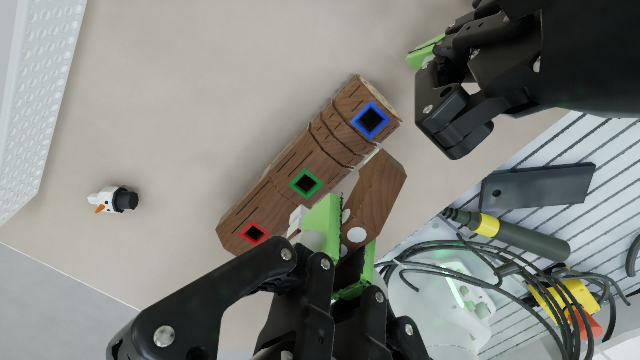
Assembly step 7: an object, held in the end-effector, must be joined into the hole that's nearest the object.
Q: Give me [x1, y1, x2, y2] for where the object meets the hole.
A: [230, 150, 330, 250]
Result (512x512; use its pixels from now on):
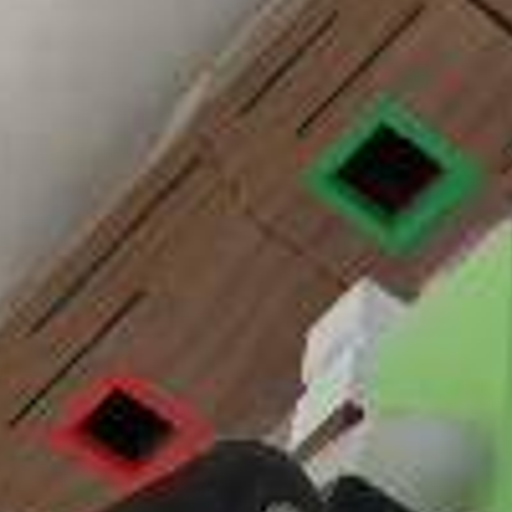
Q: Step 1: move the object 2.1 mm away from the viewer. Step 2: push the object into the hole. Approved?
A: No. That move goes the wrong way. Move the object 2.1 mm toward the viewer. Then guide it straight in.
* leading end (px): [371, 314]
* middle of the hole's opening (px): [388, 175]
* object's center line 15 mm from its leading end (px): [363, 380]
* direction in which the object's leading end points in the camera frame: [0.02, -0.49, 0.87]
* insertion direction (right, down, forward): [0.03, -0.50, 0.87]
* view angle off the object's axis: 35.4°
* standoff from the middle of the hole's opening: 34.2 mm
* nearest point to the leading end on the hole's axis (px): [372, 301]
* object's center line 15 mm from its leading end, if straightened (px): [363, 380]
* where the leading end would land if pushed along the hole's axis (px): [387, 187]
